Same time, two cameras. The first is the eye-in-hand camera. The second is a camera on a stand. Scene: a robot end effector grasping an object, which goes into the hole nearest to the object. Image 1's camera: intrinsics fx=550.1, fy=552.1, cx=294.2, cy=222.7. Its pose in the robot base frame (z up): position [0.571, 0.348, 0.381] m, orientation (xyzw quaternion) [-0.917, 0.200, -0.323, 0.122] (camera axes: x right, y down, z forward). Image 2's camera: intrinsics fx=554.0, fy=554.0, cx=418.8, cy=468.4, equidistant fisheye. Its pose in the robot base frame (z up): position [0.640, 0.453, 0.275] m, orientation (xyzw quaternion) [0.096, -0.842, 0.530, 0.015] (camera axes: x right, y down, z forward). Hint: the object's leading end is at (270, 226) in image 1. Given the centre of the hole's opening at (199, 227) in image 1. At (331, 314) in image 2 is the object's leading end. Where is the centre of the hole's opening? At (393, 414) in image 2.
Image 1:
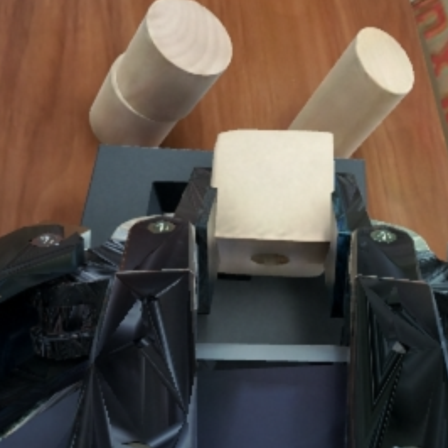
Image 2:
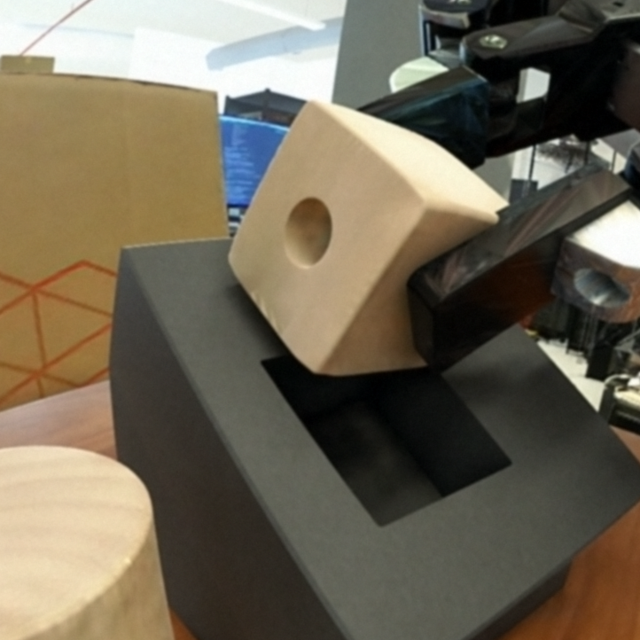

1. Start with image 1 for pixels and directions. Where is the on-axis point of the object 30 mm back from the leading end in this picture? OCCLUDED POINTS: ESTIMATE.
(273, 181)
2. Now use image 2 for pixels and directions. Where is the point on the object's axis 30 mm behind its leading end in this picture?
(426, 162)
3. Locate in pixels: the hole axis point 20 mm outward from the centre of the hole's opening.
(454, 318)
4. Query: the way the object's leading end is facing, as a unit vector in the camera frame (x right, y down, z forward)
[-0.52, 0.61, 0.60]
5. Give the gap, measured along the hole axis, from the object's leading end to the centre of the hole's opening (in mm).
2.7 mm
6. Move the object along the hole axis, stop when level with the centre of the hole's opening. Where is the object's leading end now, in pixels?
(326, 326)
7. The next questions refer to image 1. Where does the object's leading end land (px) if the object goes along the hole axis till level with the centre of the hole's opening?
(270, 231)
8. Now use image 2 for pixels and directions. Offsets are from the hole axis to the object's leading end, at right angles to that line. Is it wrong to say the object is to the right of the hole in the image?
Yes
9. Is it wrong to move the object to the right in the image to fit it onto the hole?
No
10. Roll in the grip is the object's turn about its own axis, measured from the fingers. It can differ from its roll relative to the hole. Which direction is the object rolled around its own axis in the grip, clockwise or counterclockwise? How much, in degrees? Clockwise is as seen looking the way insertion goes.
clockwise, 0.6°
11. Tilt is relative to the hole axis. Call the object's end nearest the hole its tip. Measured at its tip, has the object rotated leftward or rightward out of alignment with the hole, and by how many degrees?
Leftward, 4.3°
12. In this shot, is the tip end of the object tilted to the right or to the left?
It's tilted to the left.
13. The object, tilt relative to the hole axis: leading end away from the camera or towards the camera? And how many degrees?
towards, 5.7°
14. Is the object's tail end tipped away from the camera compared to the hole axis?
yes
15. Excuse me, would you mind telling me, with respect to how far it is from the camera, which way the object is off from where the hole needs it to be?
Too far from the camera
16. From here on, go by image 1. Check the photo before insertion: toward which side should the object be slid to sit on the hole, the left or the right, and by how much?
The left, 20.2 mm
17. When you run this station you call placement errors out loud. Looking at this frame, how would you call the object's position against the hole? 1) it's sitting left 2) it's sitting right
2
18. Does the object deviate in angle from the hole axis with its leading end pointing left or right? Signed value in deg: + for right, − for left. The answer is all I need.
1.0
